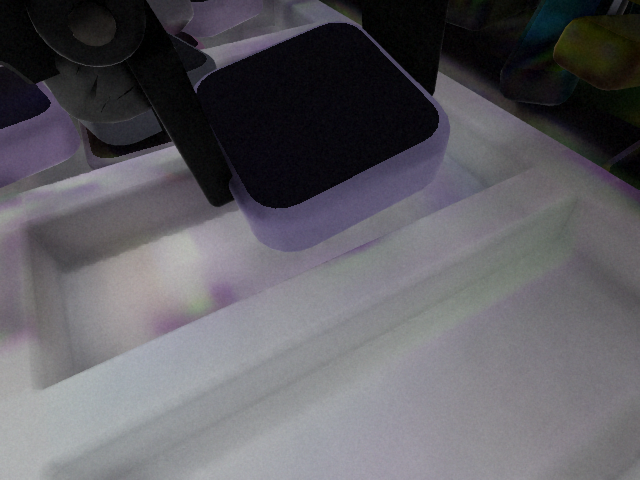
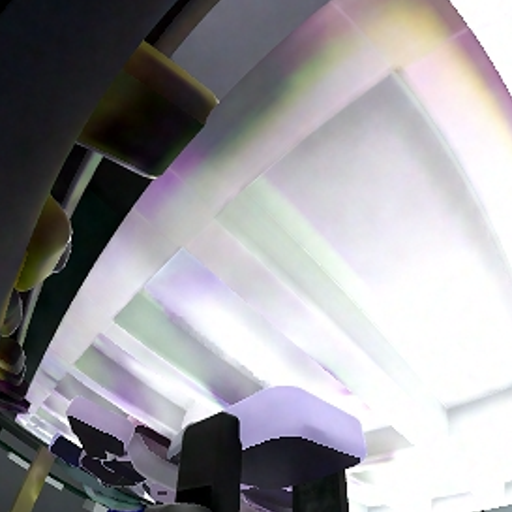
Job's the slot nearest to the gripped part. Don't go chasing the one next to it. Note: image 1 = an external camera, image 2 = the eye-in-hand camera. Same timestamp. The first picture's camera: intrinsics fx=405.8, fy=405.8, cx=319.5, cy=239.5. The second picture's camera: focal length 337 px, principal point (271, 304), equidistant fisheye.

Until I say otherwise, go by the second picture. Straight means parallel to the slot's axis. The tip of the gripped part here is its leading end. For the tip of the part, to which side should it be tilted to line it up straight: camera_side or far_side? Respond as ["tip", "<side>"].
["tip", "camera_side"]
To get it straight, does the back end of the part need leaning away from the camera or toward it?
Away from the camera
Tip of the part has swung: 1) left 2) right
1
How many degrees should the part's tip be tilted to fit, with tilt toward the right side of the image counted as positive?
15.6°
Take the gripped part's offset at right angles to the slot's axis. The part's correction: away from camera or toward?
Away from the camera.
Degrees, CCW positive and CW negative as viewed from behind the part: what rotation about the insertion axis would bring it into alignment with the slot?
2.0°
